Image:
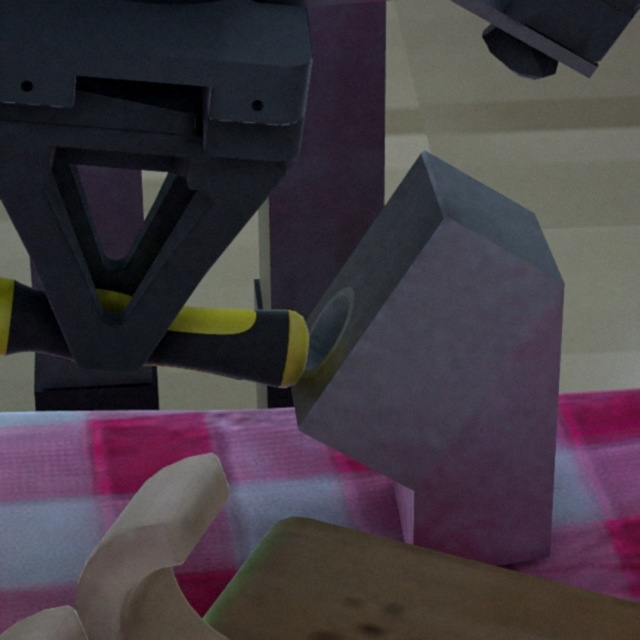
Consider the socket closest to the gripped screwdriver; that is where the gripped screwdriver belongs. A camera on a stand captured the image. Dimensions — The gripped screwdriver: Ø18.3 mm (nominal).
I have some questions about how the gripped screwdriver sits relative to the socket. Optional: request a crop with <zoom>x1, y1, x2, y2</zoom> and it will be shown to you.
<zoom>160, 240, 430, 510</zoom>
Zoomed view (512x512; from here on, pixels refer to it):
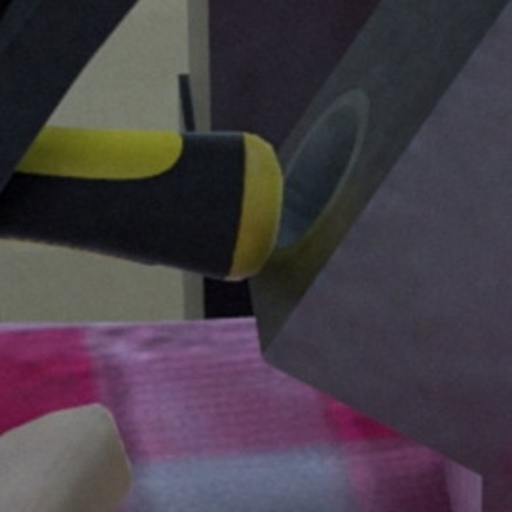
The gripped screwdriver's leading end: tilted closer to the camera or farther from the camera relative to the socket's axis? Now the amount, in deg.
9° closer
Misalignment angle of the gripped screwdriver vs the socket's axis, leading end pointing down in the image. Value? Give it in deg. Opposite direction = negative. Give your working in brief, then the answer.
Leading end at (274, 211)
20 mm back along its center line: (114, 192)
If it were straight, that would be at (137, 137)
The difference has a component of 59.7 px down in the image
At about 8.15 px/mm, that's 59.7 / 8.15 = 7.3 mm
Its rear end leans asin(7.3 / 20) = 21° that way, so its leading end points up in the image
So: -21
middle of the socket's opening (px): (315, 175)
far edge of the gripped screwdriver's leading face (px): (266, 202)
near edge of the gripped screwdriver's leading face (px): (283, 219)
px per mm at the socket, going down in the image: 8.1
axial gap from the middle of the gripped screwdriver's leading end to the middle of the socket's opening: 2.6 mm
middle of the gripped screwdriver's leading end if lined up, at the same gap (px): (297, 165)
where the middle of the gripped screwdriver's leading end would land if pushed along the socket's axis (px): (292, 220)
